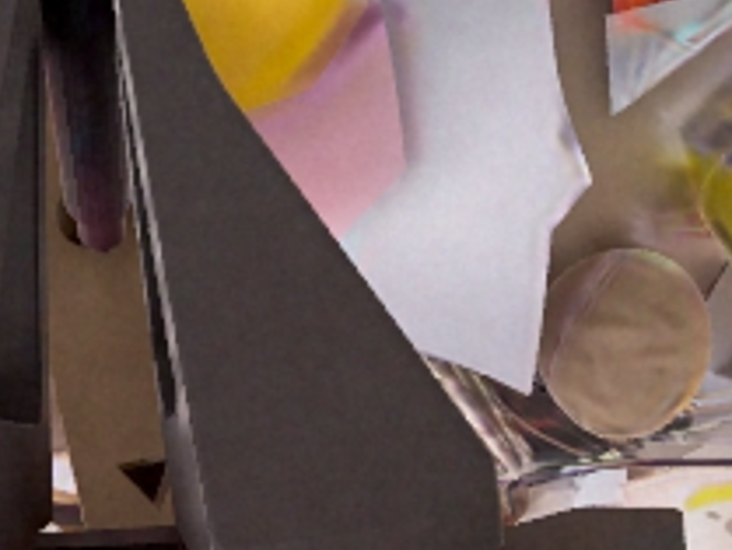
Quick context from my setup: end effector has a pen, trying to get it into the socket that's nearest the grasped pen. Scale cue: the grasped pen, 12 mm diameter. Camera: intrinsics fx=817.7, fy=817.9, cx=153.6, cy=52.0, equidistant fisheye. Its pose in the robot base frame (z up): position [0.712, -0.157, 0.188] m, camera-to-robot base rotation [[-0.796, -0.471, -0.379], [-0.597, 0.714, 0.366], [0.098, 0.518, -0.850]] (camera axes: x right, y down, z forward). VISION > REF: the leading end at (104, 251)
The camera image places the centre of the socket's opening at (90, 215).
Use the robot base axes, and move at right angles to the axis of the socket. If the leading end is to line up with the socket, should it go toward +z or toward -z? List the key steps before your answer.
Move to the right ≈ -2.7 mm, along [-0.83, -0.56, 0.05]
Move away from the viewer ≈ 7.6 mm, along [0.22, -0.39, -0.89]
z: -2.7 × 0.05 + 7.6 × -0.89 = -6.9 mm
Answer: -z
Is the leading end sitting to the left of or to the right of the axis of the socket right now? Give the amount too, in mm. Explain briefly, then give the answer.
Leading end at (104, 251), socket at (90, 215)
Gap along the axis ≈ 0.2 mm
Pushed straight in, it lands at (104, 251)
Its miss has a component of 14.1 px to the right
Scale that way ≈ 5.12 px/mm
Offset = 14.1 / 5.12 = 2.8 mm
Answer: Right, 2.8 mm
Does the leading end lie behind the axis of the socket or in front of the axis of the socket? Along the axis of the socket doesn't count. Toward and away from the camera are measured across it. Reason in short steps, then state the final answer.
Leading end at (104, 251), socket at (90, 215)
Gap along the axis ≈ 0.2 mm
Pushed straight in, it lands at (104, 251)
Its miss has a component of 36.2 px toward the viewer
Scale that way ≈ 4.79 px/mm
Offset = 36.2 / 4.79 = 7.6 mm
Answer: In front
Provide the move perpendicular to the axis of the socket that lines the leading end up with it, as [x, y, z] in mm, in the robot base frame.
[3.9, -1.4, -6.9]
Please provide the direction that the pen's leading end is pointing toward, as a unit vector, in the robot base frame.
[-0.61, 0.76, -0.23]
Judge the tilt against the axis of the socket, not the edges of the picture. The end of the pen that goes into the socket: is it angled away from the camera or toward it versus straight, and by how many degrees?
Toward the camera, 13°
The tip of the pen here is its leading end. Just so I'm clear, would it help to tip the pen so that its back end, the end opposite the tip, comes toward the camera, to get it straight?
Yes
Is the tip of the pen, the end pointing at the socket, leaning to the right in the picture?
Yes
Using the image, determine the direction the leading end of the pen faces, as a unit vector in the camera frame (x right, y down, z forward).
[0.01, 0.71, 0.70]
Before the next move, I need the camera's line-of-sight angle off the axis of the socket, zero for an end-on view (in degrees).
21 deg
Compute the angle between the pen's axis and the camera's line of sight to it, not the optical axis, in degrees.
32 deg
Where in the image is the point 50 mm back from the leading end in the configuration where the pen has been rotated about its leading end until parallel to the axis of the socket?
(107, 137)
